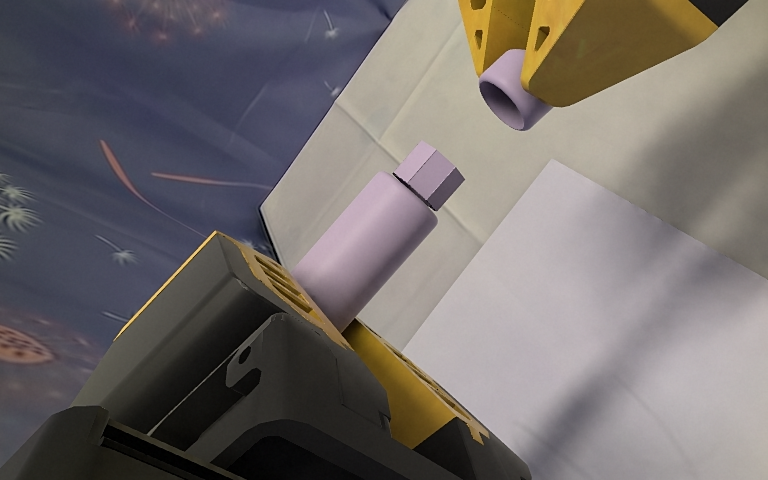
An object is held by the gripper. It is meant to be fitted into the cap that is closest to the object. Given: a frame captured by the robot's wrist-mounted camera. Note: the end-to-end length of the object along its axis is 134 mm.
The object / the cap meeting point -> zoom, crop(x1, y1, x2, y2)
crop(170, 0, 610, 440)
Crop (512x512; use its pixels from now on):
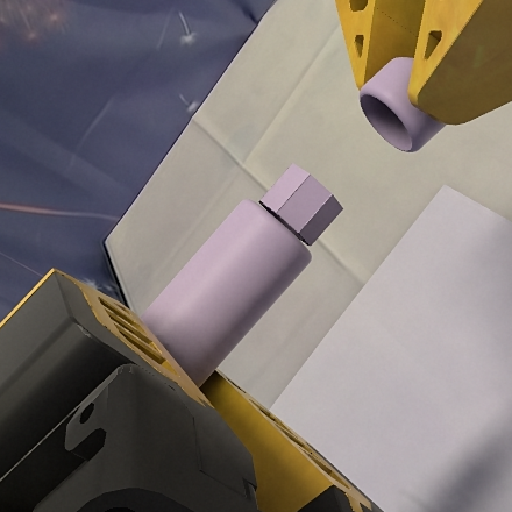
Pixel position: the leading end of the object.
(316, 187)
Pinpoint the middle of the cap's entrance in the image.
(385, 123)
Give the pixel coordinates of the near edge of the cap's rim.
(395, 113)
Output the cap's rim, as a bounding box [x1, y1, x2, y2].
[360, 94, 412, 150]
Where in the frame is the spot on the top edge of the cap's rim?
(361, 96)
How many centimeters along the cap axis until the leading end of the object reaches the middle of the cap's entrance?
2.6 cm
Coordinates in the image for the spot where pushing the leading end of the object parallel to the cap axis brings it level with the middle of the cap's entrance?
(399, 110)
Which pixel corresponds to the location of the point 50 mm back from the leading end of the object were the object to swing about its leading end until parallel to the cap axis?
(159, 332)
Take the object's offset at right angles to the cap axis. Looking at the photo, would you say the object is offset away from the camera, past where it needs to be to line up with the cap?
No
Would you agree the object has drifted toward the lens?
Yes
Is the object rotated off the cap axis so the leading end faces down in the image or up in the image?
up
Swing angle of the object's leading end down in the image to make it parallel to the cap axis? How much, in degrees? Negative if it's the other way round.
6
